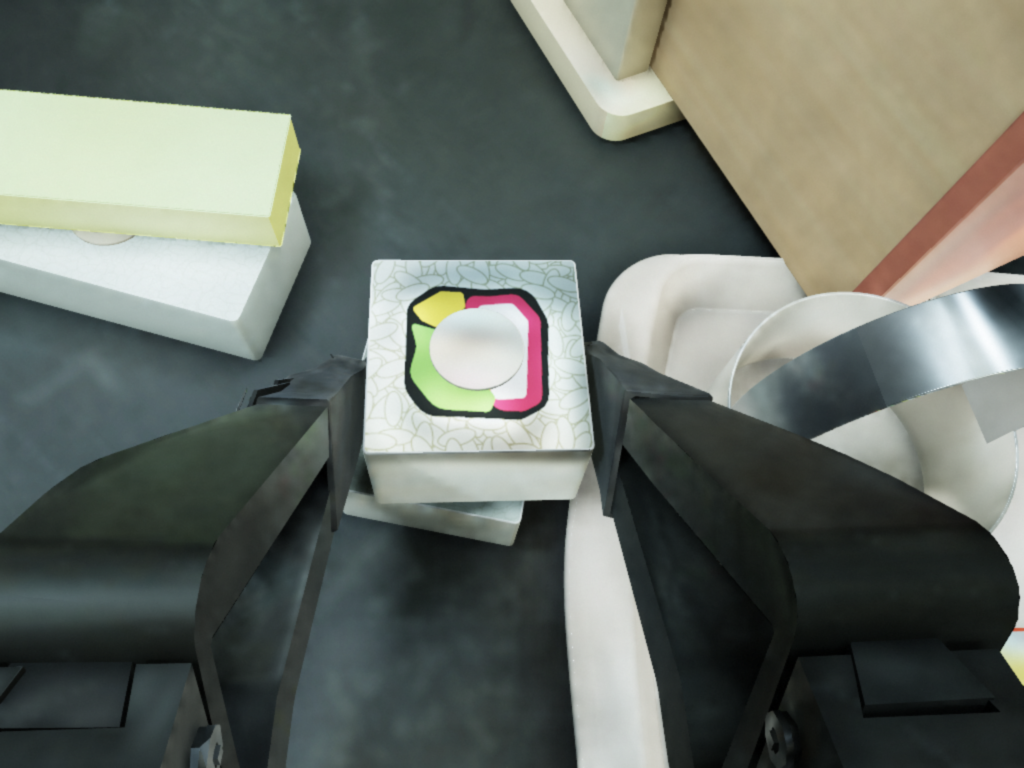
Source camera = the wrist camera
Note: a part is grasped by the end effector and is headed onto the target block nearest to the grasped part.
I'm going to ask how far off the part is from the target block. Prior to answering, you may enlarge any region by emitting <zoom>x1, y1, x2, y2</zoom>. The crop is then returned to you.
<zoom>230, 240, 650, 660</zoom>
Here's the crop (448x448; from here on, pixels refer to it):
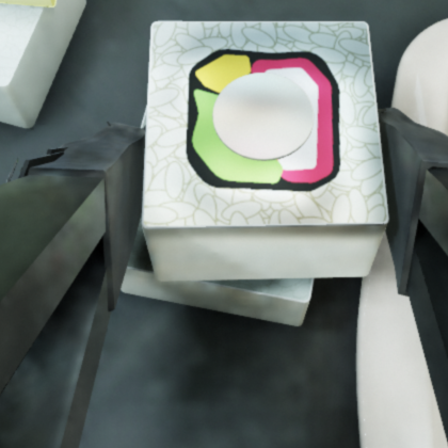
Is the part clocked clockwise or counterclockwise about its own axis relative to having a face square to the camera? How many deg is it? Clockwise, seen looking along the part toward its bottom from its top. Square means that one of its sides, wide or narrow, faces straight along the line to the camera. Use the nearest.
Counterclockwise, 3°
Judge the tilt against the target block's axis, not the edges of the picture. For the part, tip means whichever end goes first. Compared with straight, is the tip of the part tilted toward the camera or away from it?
The tip is tilted 6° toward the camera.
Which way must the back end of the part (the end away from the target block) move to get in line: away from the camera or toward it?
Toward it
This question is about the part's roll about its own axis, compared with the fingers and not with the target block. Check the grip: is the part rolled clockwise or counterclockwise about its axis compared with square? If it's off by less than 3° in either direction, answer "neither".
neither
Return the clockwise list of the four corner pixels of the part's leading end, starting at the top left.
(162, 95), (352, 94), (369, 278), (155, 283)
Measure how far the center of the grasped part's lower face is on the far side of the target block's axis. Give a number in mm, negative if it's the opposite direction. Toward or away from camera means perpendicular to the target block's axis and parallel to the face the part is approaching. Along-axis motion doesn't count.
-0.3
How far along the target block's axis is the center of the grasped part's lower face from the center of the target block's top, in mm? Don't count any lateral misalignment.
3.5 mm
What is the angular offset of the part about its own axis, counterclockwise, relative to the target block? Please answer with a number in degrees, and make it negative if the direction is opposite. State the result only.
13
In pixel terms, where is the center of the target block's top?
(227, 187)
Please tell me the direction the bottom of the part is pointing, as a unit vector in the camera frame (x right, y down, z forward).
[-0.06, 0.48, 0.88]
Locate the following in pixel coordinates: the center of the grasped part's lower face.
(260, 182)
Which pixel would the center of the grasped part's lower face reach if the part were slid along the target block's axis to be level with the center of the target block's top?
(260, 188)
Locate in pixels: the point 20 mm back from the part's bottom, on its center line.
(263, 126)
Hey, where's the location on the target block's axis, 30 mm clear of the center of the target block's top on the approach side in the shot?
(223, 120)
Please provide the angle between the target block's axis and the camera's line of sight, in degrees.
20°
